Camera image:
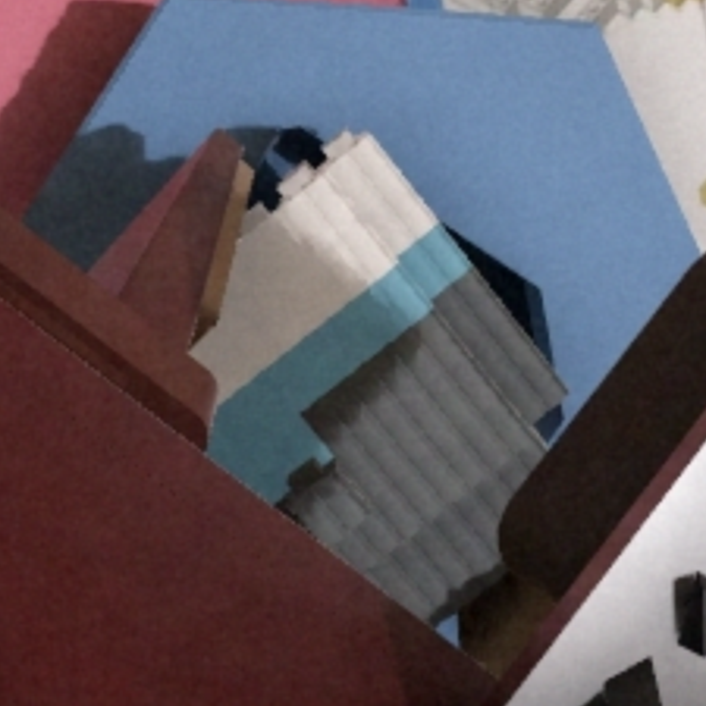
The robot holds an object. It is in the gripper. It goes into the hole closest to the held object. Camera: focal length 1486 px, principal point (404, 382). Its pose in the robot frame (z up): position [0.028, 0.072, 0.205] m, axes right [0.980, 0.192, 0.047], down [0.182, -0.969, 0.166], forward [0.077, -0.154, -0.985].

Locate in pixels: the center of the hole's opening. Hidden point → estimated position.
(359, 373)
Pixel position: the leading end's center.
(345, 390)
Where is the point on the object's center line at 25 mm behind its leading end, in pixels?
(350, 438)
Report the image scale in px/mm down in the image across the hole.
8.2
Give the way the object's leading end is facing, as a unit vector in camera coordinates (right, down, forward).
[-0.06, -0.19, 0.98]
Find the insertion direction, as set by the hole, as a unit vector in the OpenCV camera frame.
[-0.05, -0.17, 0.99]
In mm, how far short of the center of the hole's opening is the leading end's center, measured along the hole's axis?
Can't tell exactly when looking along the axis: probably 0 to 13 mm. A look from the side would settle it.
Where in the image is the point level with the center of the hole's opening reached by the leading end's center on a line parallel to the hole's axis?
(344, 377)
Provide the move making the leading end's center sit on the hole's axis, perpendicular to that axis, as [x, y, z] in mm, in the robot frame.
[1.7, 0.8, 0.0]
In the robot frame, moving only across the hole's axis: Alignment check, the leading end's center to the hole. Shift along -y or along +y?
+y
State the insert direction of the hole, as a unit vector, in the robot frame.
[0.00, 0.00, -1.00]
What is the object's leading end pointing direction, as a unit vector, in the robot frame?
[-0.02, 0.02, -1.00]
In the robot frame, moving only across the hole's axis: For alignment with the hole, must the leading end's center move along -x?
No
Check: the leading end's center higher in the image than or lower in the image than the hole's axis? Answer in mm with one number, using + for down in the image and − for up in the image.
0.5
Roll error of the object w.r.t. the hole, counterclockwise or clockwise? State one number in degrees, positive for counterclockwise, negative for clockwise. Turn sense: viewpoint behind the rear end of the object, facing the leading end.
-18
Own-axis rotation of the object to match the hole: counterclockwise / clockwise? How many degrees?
Counterclockwise, 18 deg
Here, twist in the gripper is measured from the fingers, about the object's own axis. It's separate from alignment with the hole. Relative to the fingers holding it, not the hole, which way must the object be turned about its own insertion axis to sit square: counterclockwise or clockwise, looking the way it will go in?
Counterclockwise
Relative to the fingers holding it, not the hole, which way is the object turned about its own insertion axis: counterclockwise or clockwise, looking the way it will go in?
Clockwise
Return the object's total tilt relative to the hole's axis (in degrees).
1 deg
